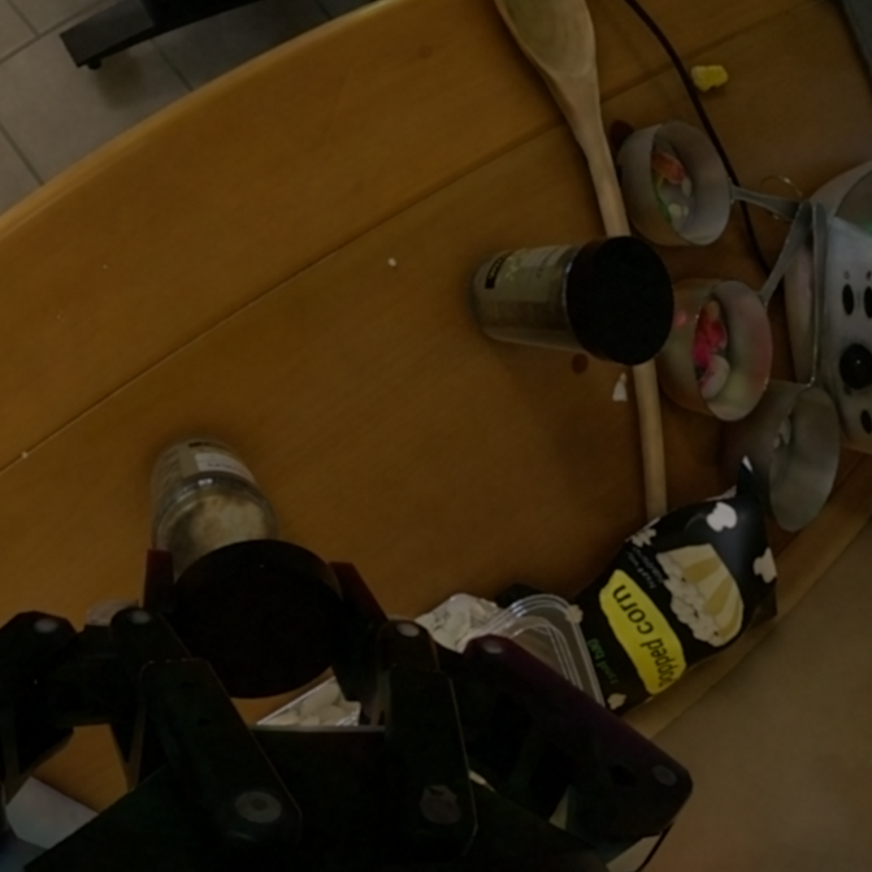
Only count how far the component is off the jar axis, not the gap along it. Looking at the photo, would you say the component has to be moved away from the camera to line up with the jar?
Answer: No
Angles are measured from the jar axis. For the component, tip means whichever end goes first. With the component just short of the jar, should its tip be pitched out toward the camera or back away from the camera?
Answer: Back away from the camera
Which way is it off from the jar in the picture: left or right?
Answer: Right
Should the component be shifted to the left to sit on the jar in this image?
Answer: Yes
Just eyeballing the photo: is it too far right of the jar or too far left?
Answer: It's too far right.
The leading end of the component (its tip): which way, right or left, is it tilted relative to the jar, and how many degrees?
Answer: Right, 7°
